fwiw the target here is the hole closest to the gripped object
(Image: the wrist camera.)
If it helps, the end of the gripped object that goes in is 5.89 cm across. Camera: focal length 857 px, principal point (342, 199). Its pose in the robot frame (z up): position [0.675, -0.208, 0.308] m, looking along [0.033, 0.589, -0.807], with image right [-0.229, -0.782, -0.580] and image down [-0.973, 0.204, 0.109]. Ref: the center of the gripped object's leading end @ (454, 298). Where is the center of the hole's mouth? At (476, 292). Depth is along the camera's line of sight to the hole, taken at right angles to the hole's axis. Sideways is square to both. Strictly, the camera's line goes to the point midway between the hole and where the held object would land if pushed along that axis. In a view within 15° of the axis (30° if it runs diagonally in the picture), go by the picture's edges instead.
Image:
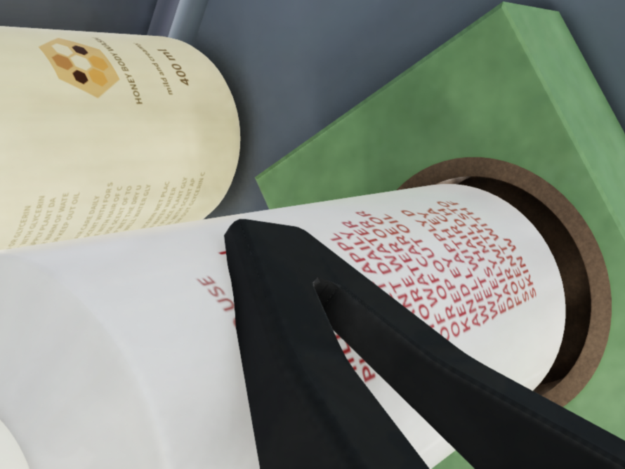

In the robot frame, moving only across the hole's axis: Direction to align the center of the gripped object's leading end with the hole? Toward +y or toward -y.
-y
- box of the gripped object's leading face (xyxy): [357, 185, 566, 411]
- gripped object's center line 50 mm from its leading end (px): (350, 342)
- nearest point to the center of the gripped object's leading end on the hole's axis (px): (466, 296)

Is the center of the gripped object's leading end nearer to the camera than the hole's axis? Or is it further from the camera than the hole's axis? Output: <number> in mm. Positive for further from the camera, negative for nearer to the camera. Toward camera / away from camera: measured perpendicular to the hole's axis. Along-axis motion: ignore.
3.4

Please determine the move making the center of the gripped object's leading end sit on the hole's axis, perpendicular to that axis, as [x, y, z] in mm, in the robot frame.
[0.0, -3.5, 0.0]

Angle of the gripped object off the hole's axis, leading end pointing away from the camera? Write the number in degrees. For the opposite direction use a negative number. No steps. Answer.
3
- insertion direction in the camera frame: [0.58, -0.11, 0.81]

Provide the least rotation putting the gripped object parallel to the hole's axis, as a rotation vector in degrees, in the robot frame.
[-3, -1, 0]

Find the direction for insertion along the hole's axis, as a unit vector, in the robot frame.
[0.00, 0.00, -1.00]
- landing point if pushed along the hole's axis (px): (465, 294)
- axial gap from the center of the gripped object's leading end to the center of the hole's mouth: 5.7 mm
